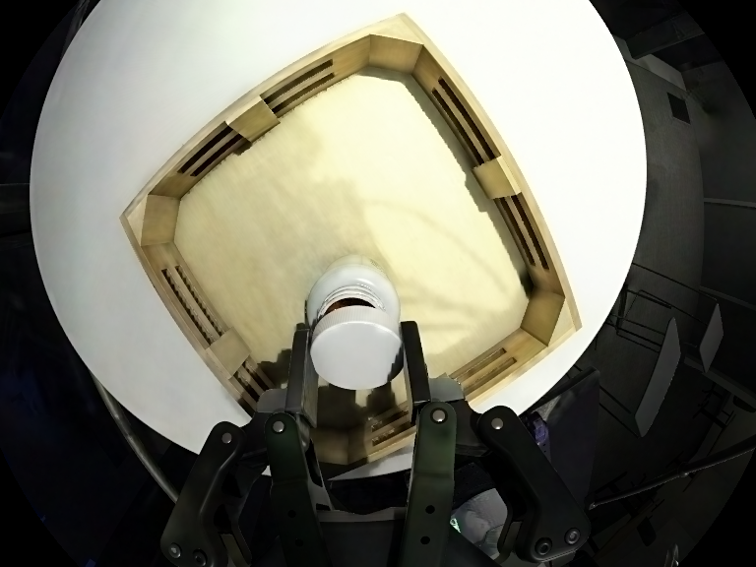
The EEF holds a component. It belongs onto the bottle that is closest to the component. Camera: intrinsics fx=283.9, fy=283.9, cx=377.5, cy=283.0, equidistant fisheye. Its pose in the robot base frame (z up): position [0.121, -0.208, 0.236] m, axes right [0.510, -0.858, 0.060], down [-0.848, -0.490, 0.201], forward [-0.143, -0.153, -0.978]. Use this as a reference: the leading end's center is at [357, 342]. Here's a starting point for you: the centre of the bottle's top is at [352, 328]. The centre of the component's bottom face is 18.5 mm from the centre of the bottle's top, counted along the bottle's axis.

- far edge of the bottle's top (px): [350, 359]
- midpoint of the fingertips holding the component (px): [357, 337]
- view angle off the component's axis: 42°
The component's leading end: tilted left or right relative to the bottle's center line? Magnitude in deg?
left, 1°
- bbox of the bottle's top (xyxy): [317, 294, 386, 359]
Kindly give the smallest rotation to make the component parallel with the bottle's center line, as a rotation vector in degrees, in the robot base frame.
[-9, 16, 0]
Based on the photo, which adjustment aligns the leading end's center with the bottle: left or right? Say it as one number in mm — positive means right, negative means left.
-3.1
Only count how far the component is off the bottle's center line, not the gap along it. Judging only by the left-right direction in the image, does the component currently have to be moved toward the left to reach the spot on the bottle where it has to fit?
Yes
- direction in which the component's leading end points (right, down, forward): [-0.05, -0.50, 0.87]
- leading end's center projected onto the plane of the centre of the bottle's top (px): [358, 328]
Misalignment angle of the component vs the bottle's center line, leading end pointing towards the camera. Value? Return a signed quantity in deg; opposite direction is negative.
18
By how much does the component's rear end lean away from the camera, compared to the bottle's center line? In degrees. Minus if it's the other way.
18
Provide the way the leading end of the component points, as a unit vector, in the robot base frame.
[0.27, 0.15, -0.95]
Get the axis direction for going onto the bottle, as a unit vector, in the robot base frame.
[0.00, 0.00, -1.00]
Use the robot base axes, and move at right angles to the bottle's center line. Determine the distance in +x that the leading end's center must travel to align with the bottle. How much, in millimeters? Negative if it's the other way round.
-1.4
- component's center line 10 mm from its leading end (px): [357, 358]
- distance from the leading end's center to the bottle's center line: 3.1 mm
